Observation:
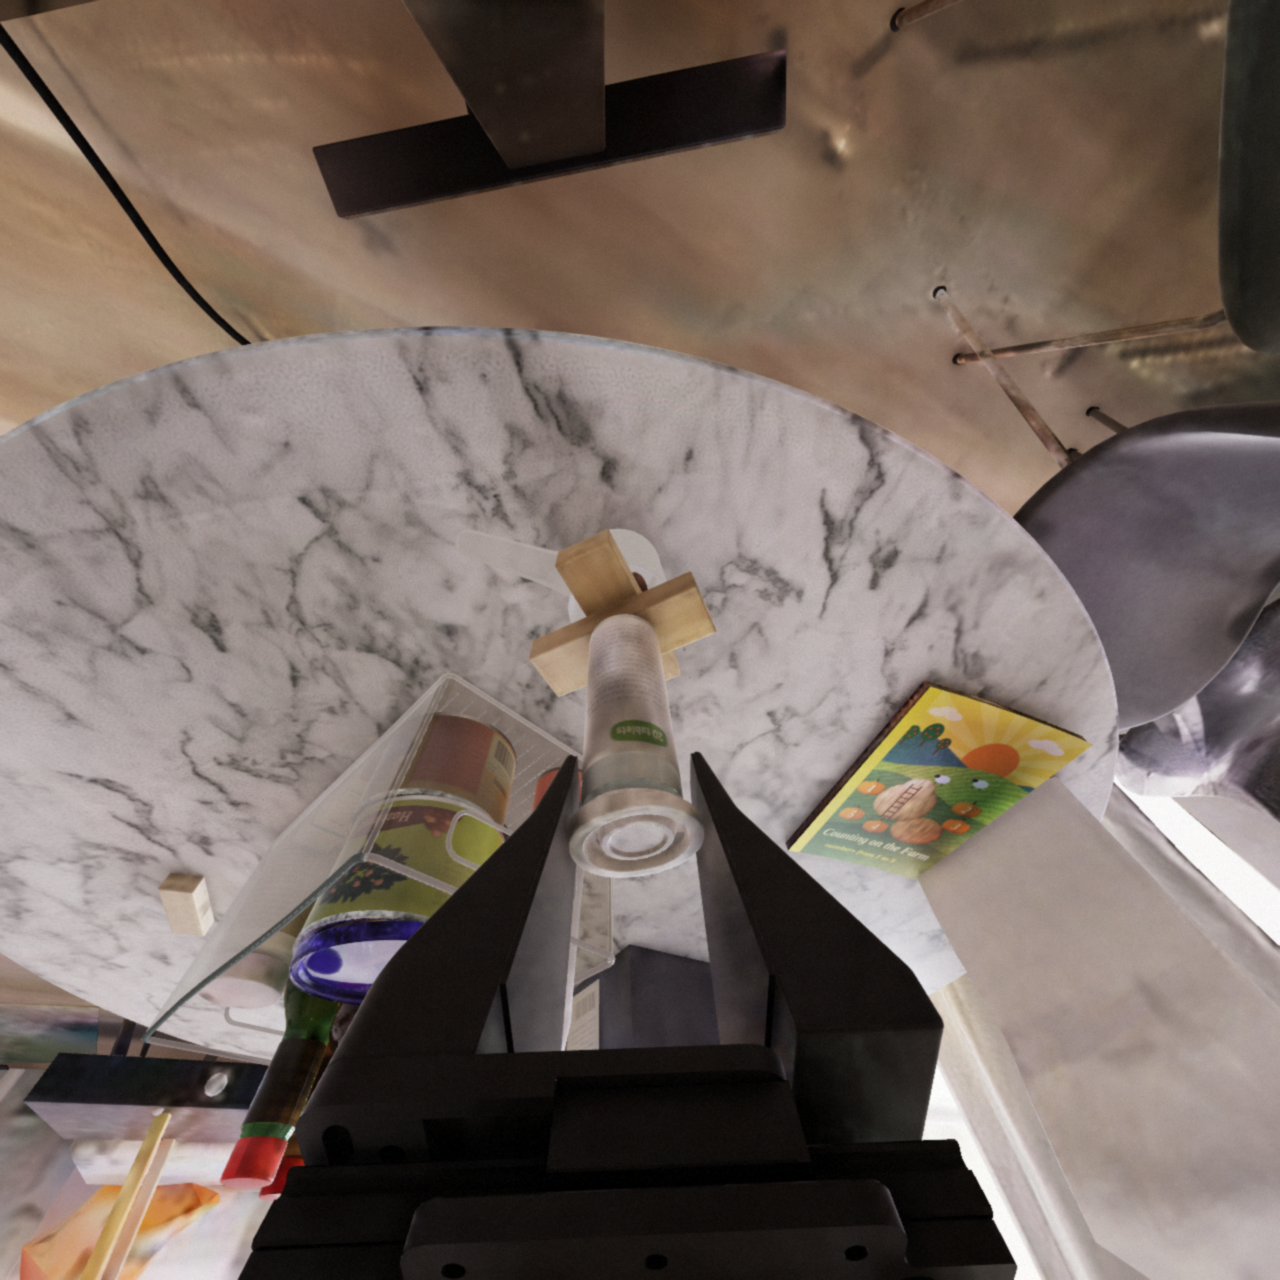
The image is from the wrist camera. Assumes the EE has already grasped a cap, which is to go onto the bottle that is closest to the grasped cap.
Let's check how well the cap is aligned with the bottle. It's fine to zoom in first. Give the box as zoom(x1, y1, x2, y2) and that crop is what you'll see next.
zoom(540, 690, 740, 890)
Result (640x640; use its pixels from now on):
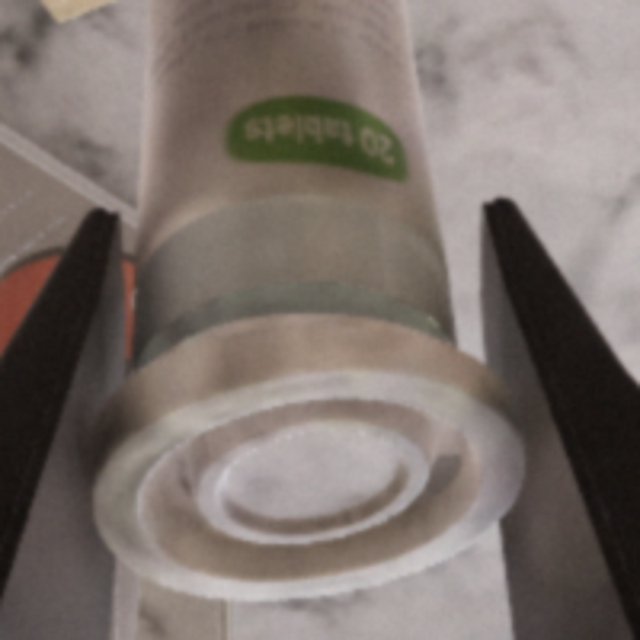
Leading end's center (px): (305, 419)
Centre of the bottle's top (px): (296, 392)
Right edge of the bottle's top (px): (464, 381)
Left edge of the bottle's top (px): (128, 402)
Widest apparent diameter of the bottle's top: 334 px
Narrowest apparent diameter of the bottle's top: 208 px
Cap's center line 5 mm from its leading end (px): (306, 476)
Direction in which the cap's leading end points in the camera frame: [-0.03, -0.60, 0.80]
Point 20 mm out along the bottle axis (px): (308, 626)
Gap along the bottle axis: 4 mm
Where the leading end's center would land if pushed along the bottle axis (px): (303, 376)
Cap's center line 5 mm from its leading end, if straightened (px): (308, 475)
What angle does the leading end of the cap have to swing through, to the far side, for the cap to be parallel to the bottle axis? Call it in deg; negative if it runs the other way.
3
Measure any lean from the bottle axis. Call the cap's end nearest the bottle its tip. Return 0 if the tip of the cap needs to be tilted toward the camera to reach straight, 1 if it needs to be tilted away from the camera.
1
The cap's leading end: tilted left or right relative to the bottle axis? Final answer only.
Right
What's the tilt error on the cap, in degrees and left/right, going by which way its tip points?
2° right
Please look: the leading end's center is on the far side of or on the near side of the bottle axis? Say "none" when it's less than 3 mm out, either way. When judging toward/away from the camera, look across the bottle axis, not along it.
none
